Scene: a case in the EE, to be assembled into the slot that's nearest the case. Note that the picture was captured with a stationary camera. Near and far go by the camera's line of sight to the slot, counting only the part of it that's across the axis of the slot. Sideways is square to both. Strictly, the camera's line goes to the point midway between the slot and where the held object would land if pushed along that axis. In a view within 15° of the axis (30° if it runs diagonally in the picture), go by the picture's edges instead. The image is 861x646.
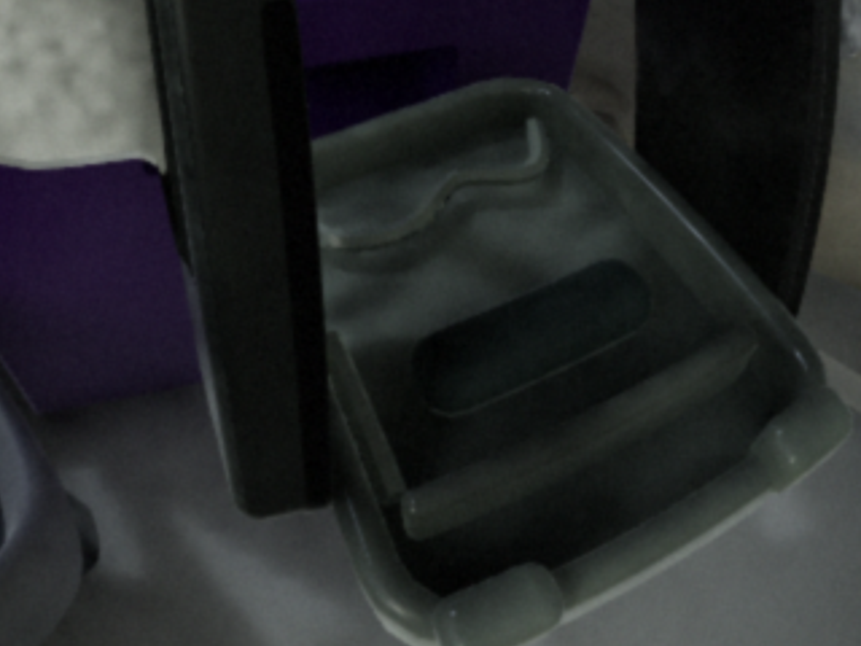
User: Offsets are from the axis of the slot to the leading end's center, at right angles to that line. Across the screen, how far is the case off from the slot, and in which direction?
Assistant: 6.9 mm to the right

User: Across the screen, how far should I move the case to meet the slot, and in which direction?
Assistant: 6.9 mm to the left

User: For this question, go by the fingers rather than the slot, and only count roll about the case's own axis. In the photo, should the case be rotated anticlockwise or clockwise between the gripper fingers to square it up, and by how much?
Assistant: It should be rotated 11° clockwise between the fingers.

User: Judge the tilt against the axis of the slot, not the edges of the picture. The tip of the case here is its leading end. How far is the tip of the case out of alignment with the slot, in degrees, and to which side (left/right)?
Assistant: 2 degrees, left

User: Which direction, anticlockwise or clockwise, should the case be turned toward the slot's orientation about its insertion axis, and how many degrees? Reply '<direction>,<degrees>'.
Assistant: clockwise,11

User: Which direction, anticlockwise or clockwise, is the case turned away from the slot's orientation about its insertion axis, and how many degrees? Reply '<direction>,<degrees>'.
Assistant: anticlockwise,11

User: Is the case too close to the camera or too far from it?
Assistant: Too far

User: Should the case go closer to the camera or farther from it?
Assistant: Closer

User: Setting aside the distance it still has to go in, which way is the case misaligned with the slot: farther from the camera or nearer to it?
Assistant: Farther

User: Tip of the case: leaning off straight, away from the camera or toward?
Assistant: Away
